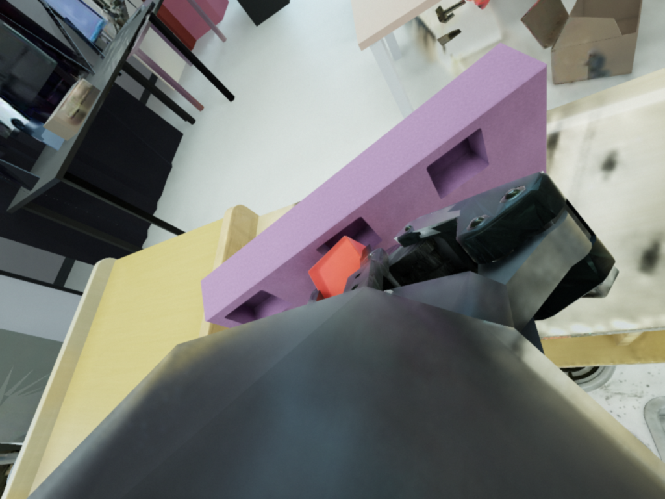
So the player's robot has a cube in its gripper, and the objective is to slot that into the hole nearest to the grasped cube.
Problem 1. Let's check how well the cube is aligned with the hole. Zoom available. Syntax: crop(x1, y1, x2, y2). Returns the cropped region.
crop(240, 170, 430, 360)
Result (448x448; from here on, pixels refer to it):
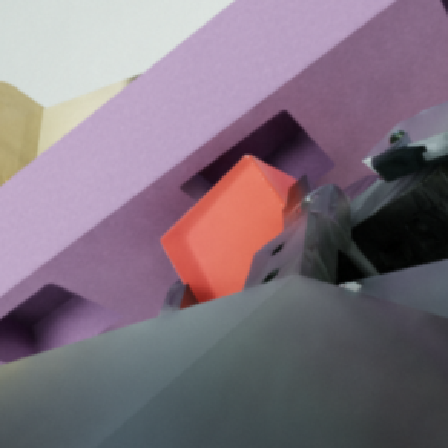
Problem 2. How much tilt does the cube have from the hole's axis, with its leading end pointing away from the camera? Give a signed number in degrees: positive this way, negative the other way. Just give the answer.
-4
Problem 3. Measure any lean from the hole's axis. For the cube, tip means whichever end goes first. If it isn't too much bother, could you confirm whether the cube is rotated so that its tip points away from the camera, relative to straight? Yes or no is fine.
No
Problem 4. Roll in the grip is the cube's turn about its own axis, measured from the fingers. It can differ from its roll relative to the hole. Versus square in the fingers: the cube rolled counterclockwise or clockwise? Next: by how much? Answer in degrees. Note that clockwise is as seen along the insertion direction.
counterclockwise, 8 degrees
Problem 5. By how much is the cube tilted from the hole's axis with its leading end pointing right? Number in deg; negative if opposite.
-6
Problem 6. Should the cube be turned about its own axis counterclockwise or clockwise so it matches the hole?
clockwise
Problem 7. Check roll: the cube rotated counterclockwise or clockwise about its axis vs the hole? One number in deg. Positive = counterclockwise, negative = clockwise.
8
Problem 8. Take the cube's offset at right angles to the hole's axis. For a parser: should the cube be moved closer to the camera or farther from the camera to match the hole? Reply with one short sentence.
It should be moved farther from the camera.
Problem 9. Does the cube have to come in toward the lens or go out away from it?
out
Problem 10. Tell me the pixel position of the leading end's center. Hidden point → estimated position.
[235, 210]
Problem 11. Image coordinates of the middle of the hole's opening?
[260, 176]
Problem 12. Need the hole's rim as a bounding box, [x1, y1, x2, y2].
[177, 108, 337, 233]
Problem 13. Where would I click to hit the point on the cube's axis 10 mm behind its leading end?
[255, 241]
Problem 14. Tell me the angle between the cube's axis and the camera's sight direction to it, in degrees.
59 degrees
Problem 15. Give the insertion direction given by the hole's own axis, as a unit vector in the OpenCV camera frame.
[-0.34, -0.71, 0.61]
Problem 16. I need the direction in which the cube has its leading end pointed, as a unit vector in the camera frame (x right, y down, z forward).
[-0.45, -0.70, 0.55]
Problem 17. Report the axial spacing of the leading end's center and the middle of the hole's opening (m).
0.009 m
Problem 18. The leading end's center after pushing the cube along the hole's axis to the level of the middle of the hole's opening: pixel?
[222, 184]
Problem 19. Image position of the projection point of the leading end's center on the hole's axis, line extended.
[274, 202]
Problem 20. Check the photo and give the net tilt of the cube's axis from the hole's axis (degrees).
7 degrees
